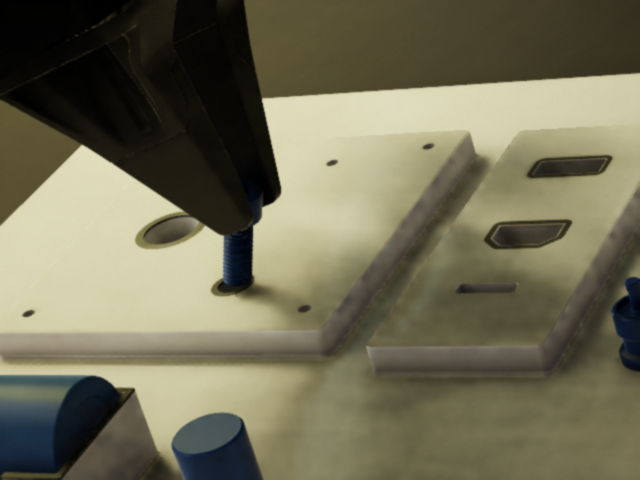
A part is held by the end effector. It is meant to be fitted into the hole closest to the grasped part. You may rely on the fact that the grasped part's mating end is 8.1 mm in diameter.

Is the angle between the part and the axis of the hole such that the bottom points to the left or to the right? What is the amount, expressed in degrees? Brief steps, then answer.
Bottom at (237, 279)
10 mm back along its center line: (238, 248)
If it were straight, that would be at (227, 248)
The difference has a component of 10.3 px to the right
At about 3.66 px/mm, that's 10.3 / 3.66 = 2.8 mm
Its upper end leans asin(2.8 / 10) = 16° that way, so its bottom points to the left
Final answer: 16° left

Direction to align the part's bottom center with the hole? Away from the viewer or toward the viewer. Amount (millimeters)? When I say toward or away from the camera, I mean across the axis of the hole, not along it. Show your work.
Bottom at (237, 279), hole at (232, 284)
Gap along the axis ≈ 2.8 mm
Pushed straight in, it lands at (240, 287)
Its miss has a component of 6.0 px toward the viewer
Scale that way ≈ 1.6 px/mm
Offset = 6.0 / 1.6 = 3.8 mm
Final answer: 3.8 mm away

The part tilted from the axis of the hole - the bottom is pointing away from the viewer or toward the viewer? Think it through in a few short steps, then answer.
Bottom at (237, 279)
10 mm back along its center line: (238, 248)
If it were straight, that would be at (227, 248)
The difference has a component of 2.2 px toward the viewer
At about 1.57 px/mm, that's 2.2 / 1.57 = 1.4 mm
Its upper end leans asin(1.4 / 10) = 8° that way, so its bottom points away from the viewer
Final answer: Away

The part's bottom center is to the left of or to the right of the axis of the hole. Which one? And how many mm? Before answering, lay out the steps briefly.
Bottom at (237, 279), hole at (232, 284)
Gap along the axis ≈ 2.8 mm
Pushed straight in, it lands at (240, 287)
Its miss has a component of 6.2 px to the right
Scale that way ≈ 3.61 px/mm
Offset = 6.2 / 3.61 = 1.7 mm
Final answer: 1.7 mm right
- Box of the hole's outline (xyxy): [217, 275, 247, 292]
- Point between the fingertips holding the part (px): (252, 215)
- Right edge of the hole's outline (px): (247, 279)
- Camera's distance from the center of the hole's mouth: 62.5 cm
